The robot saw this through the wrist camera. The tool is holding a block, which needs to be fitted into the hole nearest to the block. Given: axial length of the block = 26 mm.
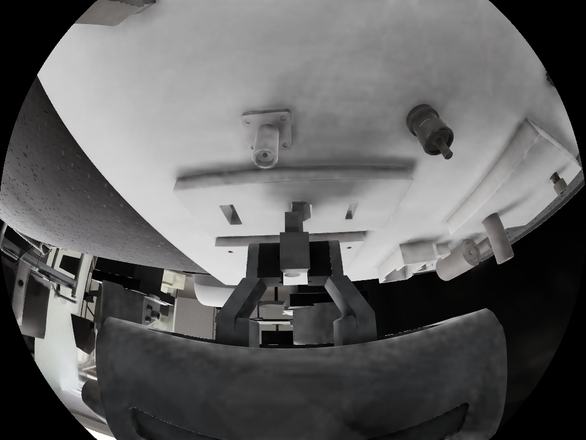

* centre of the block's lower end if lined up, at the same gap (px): (301, 221)

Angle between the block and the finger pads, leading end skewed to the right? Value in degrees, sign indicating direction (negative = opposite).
0.1
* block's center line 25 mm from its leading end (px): (294, 269)
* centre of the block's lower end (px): (293, 217)

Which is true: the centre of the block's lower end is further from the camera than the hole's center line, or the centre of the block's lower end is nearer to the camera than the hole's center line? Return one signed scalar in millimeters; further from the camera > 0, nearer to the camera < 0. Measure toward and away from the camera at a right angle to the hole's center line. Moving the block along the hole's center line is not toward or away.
-3

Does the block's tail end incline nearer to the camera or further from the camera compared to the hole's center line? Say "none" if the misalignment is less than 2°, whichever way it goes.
further
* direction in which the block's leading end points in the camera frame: [-0.02, -0.94, 0.33]
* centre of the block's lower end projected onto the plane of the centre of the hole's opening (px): (293, 209)
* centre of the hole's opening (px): (301, 212)
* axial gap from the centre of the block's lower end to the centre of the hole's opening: 5 mm

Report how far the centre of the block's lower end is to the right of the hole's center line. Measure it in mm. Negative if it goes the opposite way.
-4

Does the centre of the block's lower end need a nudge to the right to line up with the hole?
yes
